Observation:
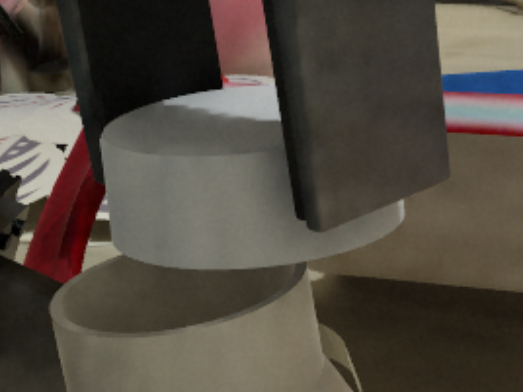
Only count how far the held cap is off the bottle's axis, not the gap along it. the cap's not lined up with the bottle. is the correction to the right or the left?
to the left
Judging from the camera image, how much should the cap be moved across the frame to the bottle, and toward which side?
16.1 mm toward the left
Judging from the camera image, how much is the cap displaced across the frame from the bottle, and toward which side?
16.1 mm toward the right
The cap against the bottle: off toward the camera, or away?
away
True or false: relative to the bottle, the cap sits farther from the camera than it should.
True
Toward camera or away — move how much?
5.1 mm toward the camera.
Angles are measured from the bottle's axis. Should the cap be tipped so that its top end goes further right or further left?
left
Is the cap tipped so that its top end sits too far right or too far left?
right
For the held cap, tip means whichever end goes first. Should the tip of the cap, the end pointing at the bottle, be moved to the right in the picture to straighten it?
Yes
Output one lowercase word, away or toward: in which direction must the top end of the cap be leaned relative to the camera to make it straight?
toward
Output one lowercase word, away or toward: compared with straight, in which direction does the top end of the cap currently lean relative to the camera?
away
